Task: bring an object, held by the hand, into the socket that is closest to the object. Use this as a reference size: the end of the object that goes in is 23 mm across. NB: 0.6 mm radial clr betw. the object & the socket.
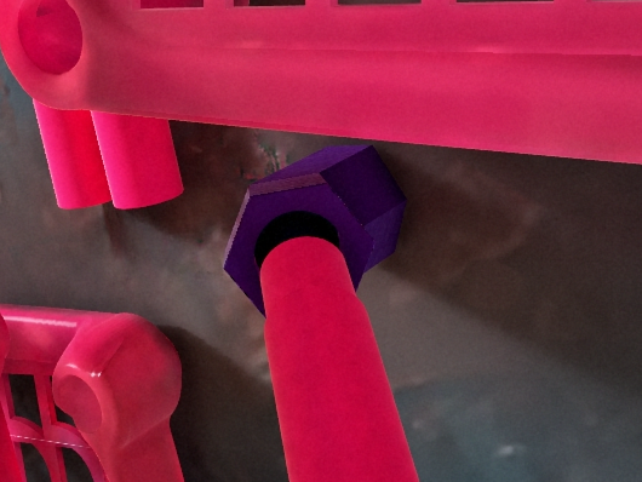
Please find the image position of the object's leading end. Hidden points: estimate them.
(302, 271)
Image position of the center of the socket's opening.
(299, 255)
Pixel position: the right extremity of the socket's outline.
(344, 255)
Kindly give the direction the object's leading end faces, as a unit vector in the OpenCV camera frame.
[-0.06, -0.58, 0.82]
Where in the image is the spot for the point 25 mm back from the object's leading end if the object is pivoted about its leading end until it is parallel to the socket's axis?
(308, 289)
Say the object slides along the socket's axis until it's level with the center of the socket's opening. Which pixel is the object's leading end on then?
(301, 266)
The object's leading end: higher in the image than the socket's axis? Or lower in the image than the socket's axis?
Lower
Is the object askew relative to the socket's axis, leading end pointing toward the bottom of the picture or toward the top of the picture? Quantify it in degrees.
25° up
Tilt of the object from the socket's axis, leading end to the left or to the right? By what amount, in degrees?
5° left
